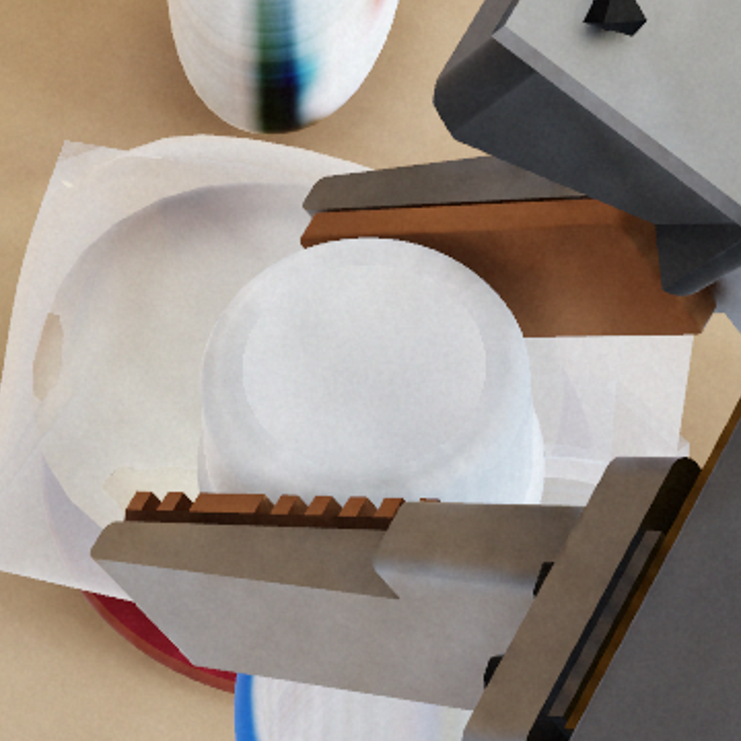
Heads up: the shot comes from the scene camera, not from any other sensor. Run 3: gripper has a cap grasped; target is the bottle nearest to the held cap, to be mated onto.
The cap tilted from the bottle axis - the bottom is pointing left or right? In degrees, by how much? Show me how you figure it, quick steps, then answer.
Bottom at (370, 470)
10 mm back along its center line: (366, 409)
If it were straight, that would be at (370, 402)
The difference has a component of 2.9 px left
At about 11.69 px/mm, that's 2.9 / 11.69 = 0.2 mm
Its top leans asin(0.2 / 10) = 1° that way, so its bottom points right
Answer: 1 degree right
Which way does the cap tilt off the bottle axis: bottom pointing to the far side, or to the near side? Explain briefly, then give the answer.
If it were straight, the cap would be seen about 36° from end-on
It's seen about 31° from end-on
Its top leans 36 - 31 = 5° to the near side, so its bottom points to the far side
Answer: far side
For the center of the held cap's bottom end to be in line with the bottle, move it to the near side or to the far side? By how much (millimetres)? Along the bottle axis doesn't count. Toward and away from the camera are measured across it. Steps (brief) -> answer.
Bottom at (370, 470), bottle at (557, 479)
Gap along the axis ≈ 4.2 mm
Pushed straight on, it lands at (371, 498)
Its miss has a component of 23.4 px to the near side
Scale that way ≈ 9.19 px/mm
Offset = 23.4 / 9.19 = 2.5 mm
Answer: 2.5 mm to the far side
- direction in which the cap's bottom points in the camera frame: [0.07, 0.53, 0.84]
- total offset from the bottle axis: 16.7 mm
